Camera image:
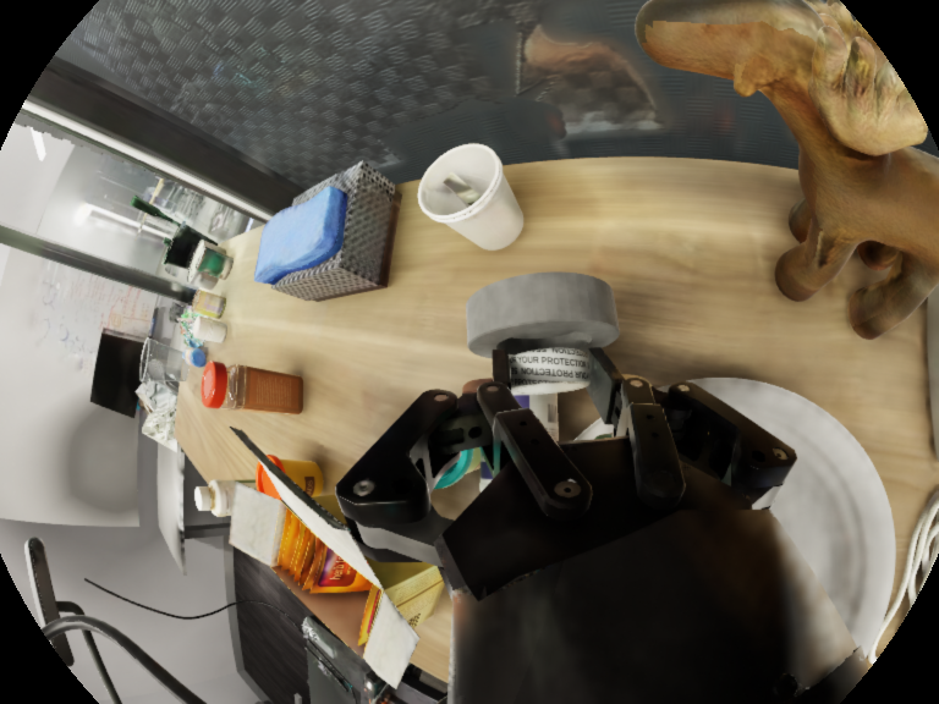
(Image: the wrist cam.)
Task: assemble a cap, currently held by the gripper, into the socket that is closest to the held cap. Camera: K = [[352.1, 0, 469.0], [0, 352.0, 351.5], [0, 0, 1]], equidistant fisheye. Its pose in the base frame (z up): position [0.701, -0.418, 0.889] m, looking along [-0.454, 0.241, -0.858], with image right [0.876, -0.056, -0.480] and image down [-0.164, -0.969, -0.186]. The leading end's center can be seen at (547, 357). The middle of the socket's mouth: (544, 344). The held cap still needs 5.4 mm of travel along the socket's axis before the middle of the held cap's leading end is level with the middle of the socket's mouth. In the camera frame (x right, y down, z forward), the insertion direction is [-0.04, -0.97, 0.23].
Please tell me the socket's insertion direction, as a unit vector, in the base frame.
[0.02, 1.00, 0.00]

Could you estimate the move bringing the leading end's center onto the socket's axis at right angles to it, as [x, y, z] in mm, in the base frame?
[0.4, 0.0, 4.6]

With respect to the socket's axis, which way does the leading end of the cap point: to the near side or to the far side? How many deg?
1° to the far side

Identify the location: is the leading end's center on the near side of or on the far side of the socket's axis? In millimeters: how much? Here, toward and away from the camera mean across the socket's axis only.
Can't tell exactly from this view: somewhere between 4.0 mm to the near side and 7.0 mm to the far side. A closer look or another angle would help.
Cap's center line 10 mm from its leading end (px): (548, 377)
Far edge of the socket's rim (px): (545, 354)
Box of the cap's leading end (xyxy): [507, 346, 586, 366]
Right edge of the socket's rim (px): (591, 340)
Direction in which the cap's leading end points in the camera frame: [-0.03, -0.97, 0.25]
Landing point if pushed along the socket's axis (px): (546, 346)
